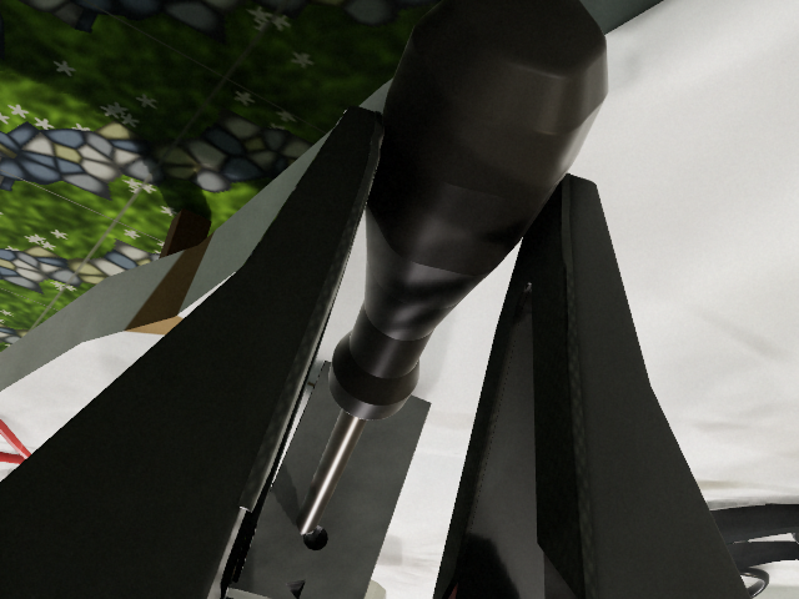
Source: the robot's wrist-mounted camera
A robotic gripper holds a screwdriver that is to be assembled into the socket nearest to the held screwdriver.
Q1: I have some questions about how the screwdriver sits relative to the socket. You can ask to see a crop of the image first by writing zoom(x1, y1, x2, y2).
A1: zoom(220, 469, 350, 599)
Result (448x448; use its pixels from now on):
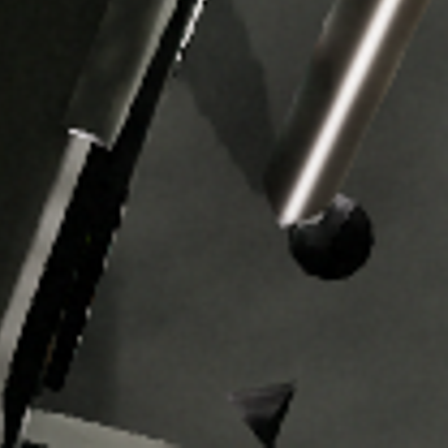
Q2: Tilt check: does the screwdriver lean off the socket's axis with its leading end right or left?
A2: Left
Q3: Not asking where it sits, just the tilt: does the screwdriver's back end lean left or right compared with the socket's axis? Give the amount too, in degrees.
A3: 2° right
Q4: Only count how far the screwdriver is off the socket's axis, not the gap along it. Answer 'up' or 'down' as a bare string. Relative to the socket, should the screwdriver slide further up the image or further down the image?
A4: down
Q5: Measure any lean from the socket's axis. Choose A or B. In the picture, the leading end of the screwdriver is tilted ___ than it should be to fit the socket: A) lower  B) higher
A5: A
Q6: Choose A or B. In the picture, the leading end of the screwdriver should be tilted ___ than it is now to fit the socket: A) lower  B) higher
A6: B
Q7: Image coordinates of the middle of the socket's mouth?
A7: (331, 236)
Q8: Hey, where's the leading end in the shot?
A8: (287, 213)
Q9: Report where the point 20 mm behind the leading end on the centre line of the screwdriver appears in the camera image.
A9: (329, 115)
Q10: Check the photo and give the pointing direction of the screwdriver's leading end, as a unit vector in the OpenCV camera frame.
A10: [-0.24, 0.56, 0.79]
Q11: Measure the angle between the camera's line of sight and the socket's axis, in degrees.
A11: 12
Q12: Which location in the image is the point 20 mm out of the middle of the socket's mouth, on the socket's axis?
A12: (363, 184)
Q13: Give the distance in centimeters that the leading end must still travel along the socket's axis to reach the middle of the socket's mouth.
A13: Can't tell exactly from nearly end-on: probably 0 to 1.2 cm. A look from the side would settle it.
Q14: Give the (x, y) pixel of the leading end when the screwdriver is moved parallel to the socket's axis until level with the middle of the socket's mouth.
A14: (284, 218)
